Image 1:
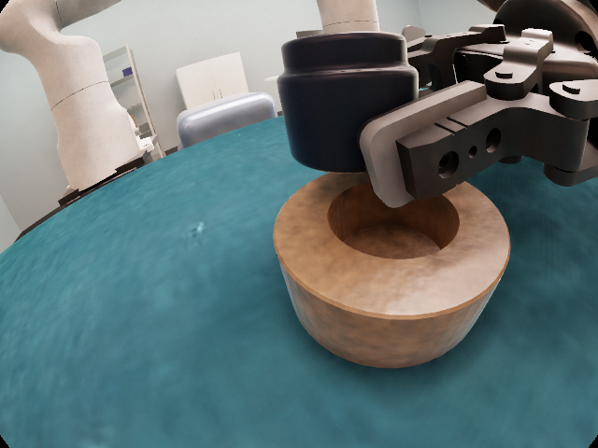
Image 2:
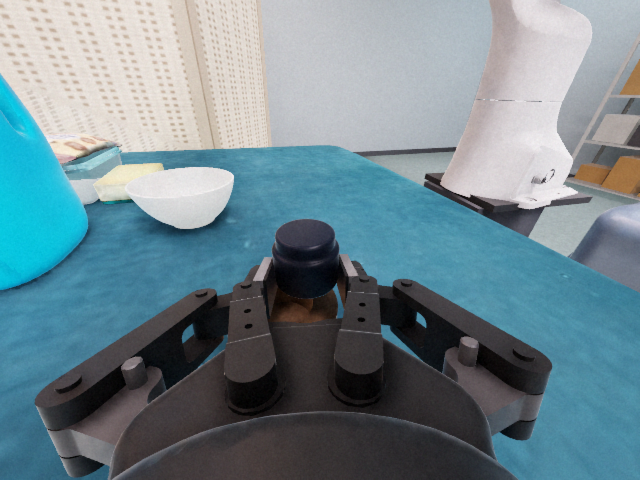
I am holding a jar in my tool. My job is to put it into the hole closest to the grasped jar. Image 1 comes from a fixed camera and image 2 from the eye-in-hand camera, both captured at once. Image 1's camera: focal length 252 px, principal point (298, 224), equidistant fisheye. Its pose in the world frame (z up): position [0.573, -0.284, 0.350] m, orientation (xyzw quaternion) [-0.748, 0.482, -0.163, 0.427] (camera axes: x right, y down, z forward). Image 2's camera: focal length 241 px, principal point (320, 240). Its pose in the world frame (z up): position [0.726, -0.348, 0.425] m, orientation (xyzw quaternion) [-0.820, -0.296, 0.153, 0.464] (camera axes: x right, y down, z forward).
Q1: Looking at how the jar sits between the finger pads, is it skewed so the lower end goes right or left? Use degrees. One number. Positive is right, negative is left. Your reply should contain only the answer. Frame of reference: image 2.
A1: 0
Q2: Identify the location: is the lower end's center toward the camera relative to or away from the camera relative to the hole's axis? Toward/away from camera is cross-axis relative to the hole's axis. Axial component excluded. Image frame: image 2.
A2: Away
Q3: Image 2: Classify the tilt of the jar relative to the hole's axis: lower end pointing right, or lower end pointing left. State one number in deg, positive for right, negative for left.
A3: +1
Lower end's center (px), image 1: (353, 147)
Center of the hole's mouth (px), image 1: (393, 210)
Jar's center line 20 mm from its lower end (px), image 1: (348, 85)
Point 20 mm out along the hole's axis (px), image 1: (395, 148)
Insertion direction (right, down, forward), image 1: [0.17, 0.80, 0.58]
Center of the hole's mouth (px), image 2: (282, 302)
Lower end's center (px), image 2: (307, 277)
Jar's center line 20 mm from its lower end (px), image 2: (306, 252)
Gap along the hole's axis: 16 mm
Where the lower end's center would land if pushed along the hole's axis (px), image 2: (307, 295)
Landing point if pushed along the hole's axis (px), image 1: (356, 190)
